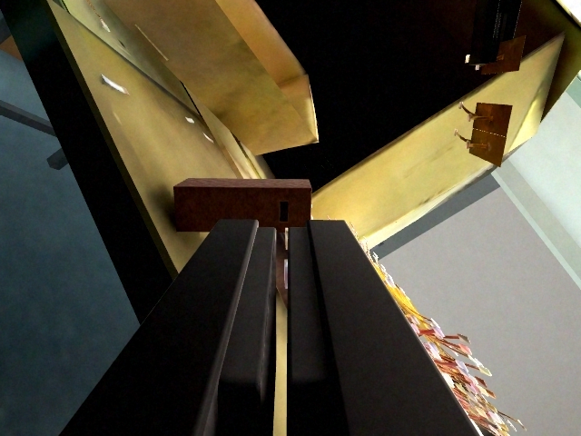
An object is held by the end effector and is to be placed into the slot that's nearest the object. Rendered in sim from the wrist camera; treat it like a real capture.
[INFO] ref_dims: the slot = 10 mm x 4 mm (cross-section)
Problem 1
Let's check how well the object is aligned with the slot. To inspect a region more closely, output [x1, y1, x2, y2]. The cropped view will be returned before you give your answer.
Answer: [240, 180, 340, 280]
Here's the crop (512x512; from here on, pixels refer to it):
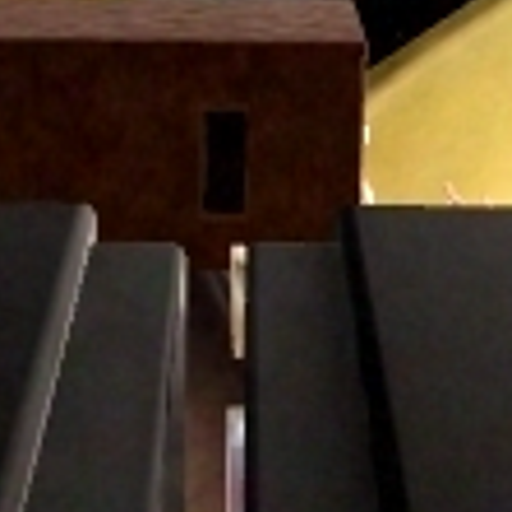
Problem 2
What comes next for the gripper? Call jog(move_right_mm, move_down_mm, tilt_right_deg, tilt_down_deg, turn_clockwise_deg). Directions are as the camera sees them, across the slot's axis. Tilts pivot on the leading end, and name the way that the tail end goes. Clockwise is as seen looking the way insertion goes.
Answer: jog(-1.7, -1.6, -1, 0, 1)
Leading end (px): (238, 287)
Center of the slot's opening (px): (223, 162)
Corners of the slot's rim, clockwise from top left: (203, 111), (244, 111), (243, 212), (203, 212)
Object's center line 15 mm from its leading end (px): (241, 351)
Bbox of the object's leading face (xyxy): [232, 244, 245, 330]
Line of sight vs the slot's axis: 14°
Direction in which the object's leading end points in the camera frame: [-0.02, -0.25, 0.97]
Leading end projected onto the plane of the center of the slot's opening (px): (241, 178)
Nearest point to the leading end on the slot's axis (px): (216, 268)
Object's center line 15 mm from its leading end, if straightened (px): (237, 352)
